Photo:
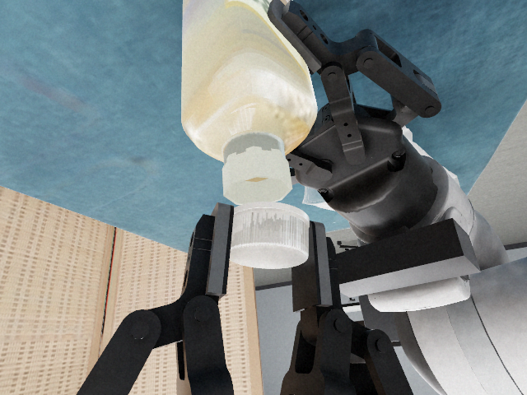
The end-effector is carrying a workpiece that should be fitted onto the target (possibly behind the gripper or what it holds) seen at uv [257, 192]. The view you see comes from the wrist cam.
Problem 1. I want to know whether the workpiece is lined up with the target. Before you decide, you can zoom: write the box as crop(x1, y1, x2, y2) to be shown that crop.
crop(190, 120, 340, 270)
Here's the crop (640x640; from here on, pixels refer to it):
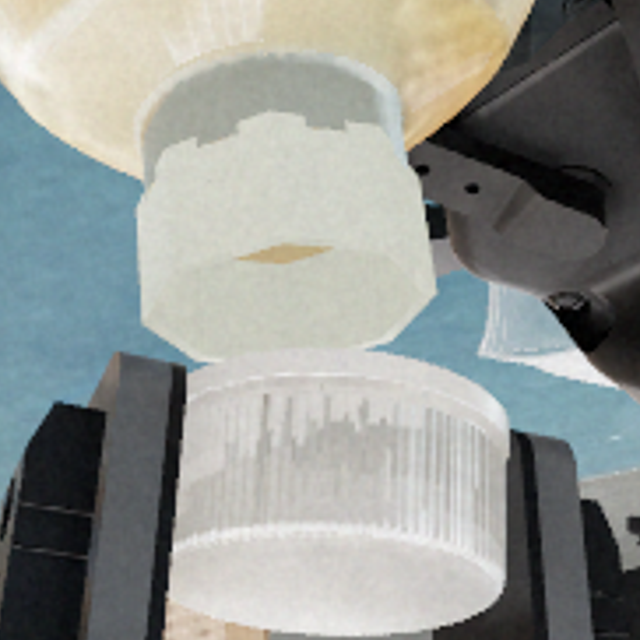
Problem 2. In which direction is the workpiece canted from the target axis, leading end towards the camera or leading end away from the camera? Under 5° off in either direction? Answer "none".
none
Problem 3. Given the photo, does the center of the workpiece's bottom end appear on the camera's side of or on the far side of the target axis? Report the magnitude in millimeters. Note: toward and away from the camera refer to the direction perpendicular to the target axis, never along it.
5 mm to the far side
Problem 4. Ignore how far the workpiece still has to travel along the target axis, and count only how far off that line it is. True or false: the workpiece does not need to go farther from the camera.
True
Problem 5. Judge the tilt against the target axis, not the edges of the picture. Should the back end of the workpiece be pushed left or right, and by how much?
Right, 8°
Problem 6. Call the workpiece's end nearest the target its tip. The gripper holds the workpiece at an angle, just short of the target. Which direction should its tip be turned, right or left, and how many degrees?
Left, 8 degrees
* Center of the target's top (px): (288, 308)
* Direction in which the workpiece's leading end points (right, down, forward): [0.05, -0.88, 0.47]
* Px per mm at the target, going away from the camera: 4.2
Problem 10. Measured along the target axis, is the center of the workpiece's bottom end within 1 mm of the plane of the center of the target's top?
No
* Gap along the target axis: 12 mm
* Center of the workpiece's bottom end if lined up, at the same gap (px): (298, 412)
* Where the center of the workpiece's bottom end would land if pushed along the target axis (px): (320, 325)
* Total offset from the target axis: 6 mm
